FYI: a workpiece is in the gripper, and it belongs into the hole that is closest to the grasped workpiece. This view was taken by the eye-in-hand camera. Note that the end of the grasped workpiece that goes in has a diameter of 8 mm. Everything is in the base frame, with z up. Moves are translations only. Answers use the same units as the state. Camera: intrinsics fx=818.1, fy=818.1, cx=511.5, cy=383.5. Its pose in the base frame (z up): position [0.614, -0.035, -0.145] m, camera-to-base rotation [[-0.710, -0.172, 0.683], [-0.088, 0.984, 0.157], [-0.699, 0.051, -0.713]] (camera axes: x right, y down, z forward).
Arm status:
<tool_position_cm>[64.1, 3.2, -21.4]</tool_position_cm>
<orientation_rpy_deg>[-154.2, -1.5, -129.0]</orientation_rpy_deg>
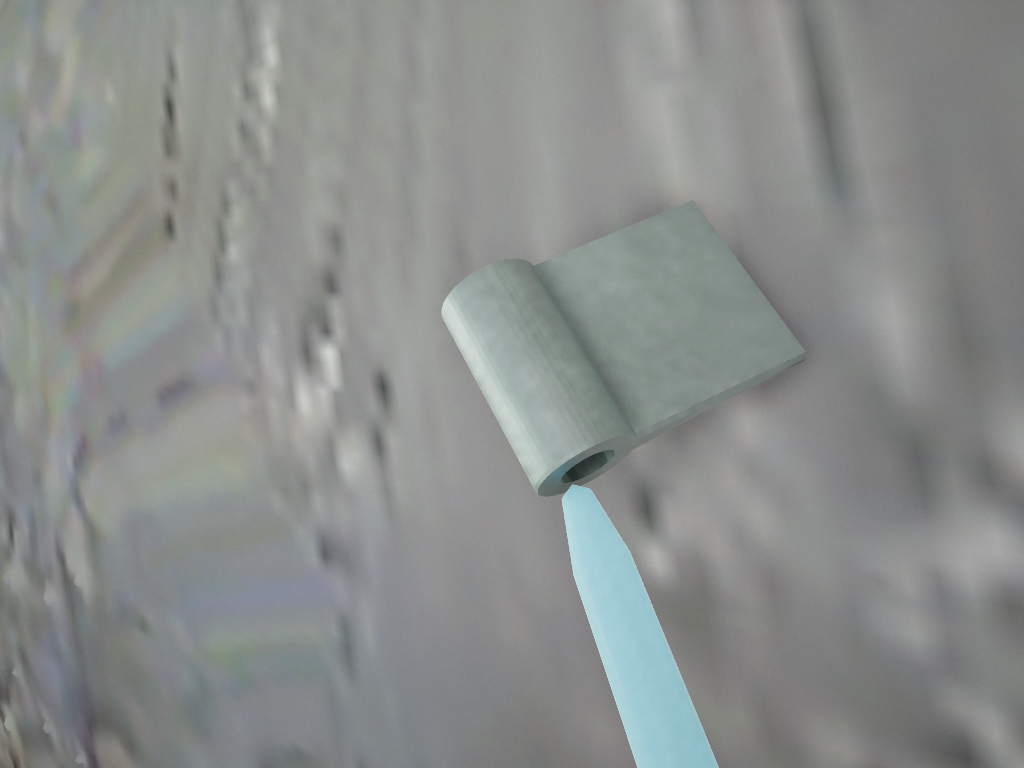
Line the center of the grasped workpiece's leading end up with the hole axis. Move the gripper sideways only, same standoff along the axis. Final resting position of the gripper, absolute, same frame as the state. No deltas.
[63.9, 3.0, -21.6]
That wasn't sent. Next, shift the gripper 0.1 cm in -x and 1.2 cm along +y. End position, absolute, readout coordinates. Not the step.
[64.0, 4.4, -21.4]
